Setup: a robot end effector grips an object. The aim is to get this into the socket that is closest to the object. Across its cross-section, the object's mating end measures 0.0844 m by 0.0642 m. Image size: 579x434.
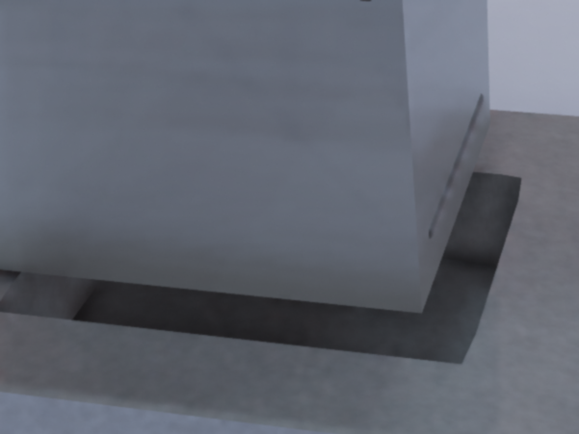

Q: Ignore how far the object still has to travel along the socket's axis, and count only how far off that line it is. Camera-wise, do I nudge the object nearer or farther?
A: nearer

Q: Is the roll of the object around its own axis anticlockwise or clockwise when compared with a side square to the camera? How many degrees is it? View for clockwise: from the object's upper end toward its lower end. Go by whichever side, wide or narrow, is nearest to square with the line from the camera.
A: 22 deg clockwise

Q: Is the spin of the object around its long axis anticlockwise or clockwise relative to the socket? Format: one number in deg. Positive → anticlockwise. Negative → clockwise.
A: -1

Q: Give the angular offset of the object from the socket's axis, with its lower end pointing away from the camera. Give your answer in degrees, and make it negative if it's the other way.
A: +4

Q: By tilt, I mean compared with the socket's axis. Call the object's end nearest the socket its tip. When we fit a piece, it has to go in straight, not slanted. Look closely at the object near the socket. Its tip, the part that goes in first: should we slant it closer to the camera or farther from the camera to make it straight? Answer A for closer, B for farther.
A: A

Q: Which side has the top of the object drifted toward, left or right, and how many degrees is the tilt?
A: Left, 3°

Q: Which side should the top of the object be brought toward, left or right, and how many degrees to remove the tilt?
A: Right, 3°

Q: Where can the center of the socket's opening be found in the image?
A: (274, 239)

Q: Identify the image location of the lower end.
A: (251, 193)

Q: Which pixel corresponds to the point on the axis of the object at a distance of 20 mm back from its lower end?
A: (239, 104)

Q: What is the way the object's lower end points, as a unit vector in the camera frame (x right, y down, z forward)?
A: [0.07, 0.80, 0.60]

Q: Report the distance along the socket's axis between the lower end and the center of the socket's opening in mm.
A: 5 mm

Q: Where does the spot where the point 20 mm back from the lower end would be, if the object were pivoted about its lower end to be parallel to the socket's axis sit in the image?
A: (243, 100)

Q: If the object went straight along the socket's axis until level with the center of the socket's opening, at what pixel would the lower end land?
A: (253, 213)
